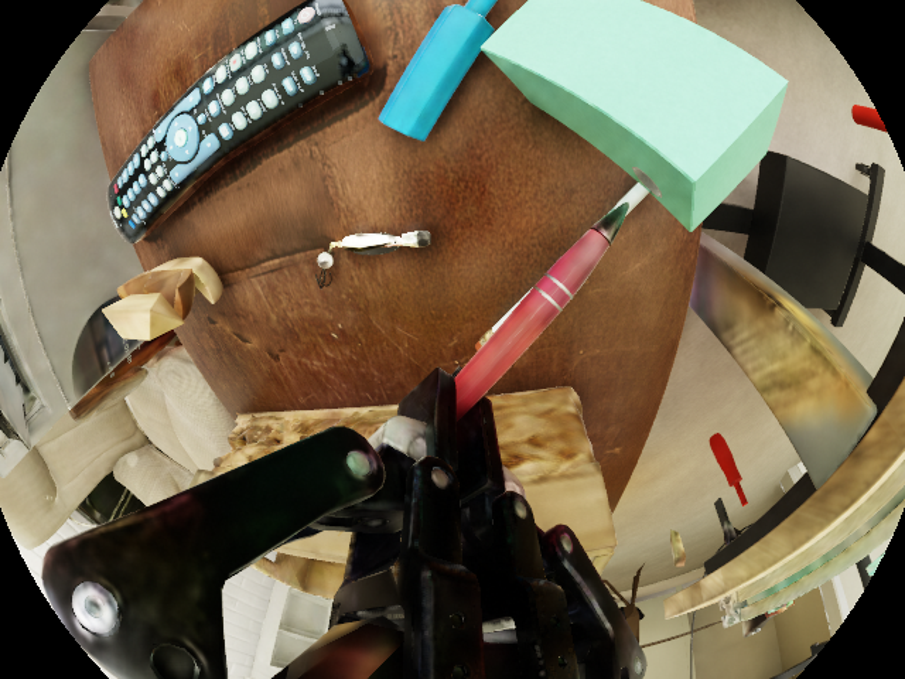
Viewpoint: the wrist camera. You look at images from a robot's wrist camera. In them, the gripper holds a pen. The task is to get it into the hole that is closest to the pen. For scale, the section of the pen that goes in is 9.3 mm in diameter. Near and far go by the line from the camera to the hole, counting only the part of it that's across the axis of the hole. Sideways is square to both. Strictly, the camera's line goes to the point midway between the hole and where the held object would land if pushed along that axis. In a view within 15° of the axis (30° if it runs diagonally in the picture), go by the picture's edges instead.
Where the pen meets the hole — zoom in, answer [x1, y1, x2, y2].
[530, 150, 680, 300]
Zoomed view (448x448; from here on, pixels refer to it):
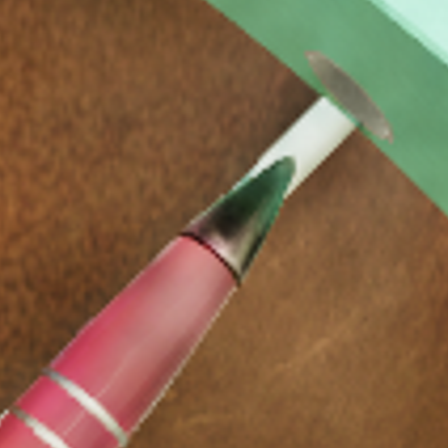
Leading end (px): [296, 153]
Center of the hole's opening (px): [349, 95]
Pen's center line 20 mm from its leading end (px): [188, 284]
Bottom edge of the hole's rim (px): [387, 135]
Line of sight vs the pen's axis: 64°
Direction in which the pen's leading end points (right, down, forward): [0.64, -0.74, -0.20]
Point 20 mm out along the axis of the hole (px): [231, 211]
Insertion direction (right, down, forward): [0.62, -0.61, -0.49]
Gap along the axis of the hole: 10 mm
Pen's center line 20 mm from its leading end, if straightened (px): [169, 276]
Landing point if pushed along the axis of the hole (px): [359, 91]
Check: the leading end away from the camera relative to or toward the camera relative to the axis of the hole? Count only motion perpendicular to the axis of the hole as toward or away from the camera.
Toward
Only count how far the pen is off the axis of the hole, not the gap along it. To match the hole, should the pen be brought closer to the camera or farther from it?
Farther
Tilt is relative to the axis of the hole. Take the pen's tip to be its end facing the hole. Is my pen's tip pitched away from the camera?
Yes.
